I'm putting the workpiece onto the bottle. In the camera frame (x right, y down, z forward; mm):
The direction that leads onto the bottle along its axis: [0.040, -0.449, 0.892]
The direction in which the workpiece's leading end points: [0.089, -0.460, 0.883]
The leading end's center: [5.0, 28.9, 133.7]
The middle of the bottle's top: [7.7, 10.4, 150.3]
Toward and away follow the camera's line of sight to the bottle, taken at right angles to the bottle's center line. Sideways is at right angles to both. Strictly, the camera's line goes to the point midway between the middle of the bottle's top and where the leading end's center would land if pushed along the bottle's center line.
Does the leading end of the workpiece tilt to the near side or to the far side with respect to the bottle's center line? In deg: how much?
near side, 1°

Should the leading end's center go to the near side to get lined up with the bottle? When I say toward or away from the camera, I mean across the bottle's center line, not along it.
yes

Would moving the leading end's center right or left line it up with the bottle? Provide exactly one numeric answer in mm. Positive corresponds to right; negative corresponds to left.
+2

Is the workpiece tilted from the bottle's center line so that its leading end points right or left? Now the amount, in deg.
right, 3°
